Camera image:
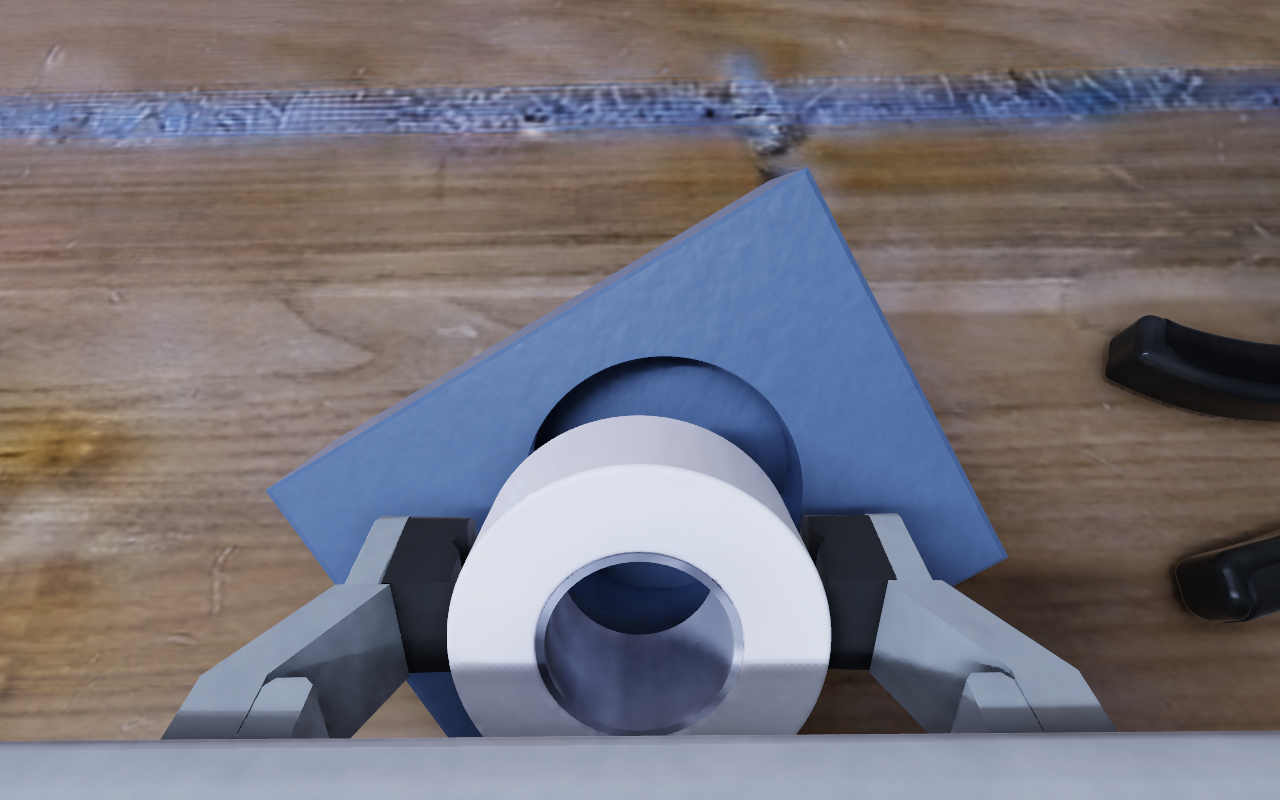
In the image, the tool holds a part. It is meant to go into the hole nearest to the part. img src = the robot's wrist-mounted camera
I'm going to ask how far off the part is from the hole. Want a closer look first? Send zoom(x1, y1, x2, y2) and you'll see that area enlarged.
zoom(230, 160, 870, 800)
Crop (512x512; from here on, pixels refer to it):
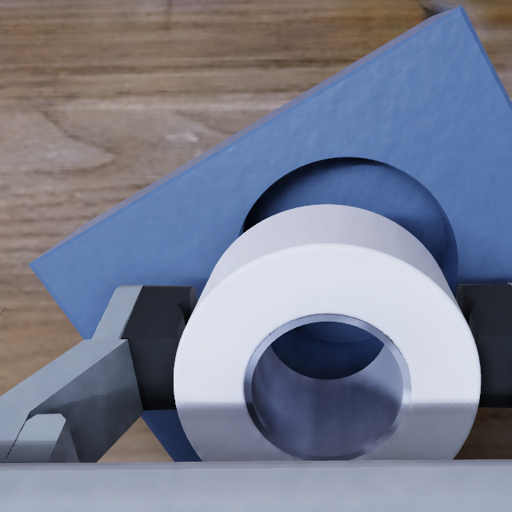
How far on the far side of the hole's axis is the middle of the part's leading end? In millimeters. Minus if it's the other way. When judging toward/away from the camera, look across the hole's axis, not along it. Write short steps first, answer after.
Leading end at [327, 324], hole at [346, 267]
Gap along the axis ≈ 19.5 mm
Pushed straight in, it lands at [326, 289]
Its miss has a component of 20.4 px to the far side
Scale that way ≈ 3.89 px/mm
Offset = 20.4 / 3.89 = 5.2 mm
Final answer: 5.2
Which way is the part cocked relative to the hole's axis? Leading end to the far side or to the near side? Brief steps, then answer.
If it were straight, the part would be seen about 25° from end-on
It's seen about 27° from end-on
Its rear end leans 27 - 25 = 2° to the far side, so its leading end points to the near side
Final answer: Near side
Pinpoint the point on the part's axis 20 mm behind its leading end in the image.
[327, 375]
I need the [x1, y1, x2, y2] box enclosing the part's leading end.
[201, 203, 451, 433]
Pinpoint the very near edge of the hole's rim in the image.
[338, 157]
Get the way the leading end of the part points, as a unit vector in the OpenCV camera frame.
[0.00, -0.25, 0.97]
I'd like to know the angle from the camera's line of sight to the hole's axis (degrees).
20 deg
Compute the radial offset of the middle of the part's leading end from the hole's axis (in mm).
7.5 mm
